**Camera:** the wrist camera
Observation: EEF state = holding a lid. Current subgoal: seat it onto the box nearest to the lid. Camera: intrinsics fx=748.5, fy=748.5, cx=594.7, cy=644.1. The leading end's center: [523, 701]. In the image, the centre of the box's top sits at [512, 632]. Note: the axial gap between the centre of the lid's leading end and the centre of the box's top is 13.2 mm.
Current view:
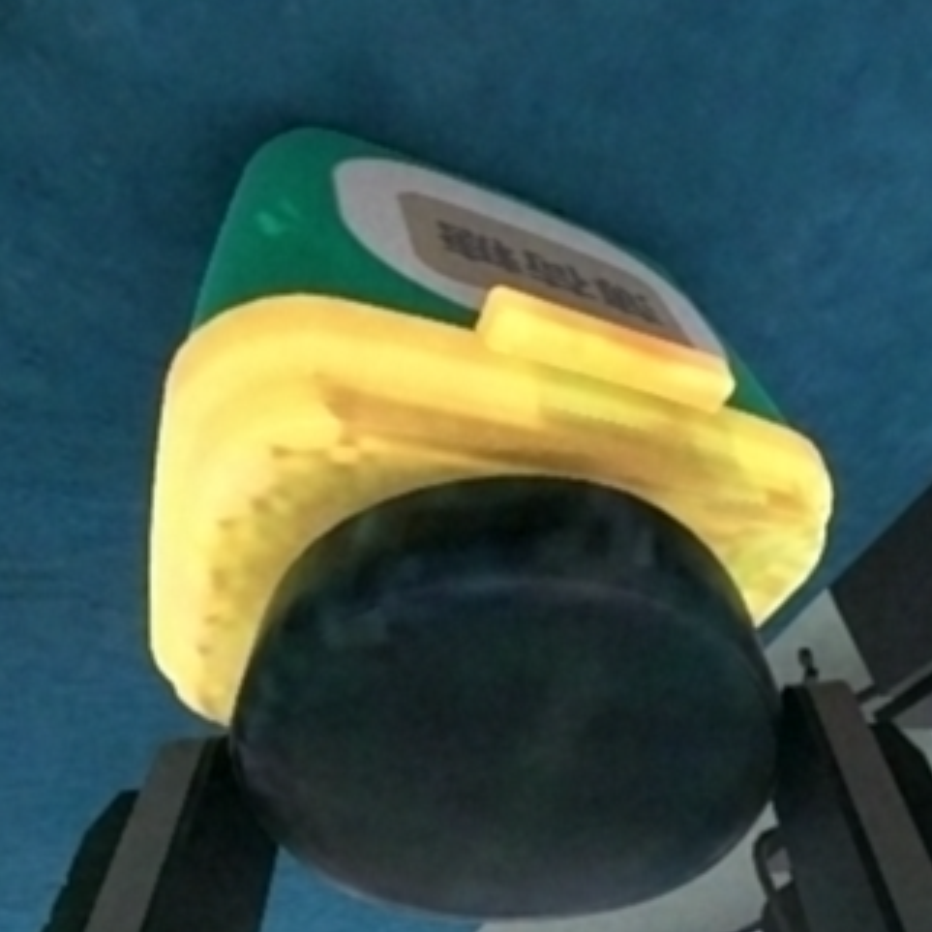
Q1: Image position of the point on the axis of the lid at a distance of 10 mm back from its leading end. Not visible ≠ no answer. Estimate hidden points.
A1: [525, 761]
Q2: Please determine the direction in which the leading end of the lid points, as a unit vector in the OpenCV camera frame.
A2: [-0.10, -0.68, 0.73]
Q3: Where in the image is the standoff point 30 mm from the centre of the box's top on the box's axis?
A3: [554, 830]
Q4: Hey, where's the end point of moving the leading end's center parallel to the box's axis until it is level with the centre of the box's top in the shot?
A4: [506, 620]
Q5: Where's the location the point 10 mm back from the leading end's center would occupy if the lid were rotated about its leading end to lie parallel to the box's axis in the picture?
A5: [537, 770]
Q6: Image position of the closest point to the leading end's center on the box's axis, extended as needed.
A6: [529, 711]
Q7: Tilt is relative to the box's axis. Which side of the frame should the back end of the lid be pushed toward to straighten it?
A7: Right
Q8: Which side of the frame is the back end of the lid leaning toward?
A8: Left
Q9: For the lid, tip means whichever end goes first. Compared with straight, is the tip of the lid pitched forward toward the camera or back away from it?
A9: The tip is pitched back away from the camera.
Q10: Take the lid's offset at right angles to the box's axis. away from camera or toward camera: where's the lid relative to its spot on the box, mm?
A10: toward camera, 3.3 mm
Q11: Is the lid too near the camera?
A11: Yes
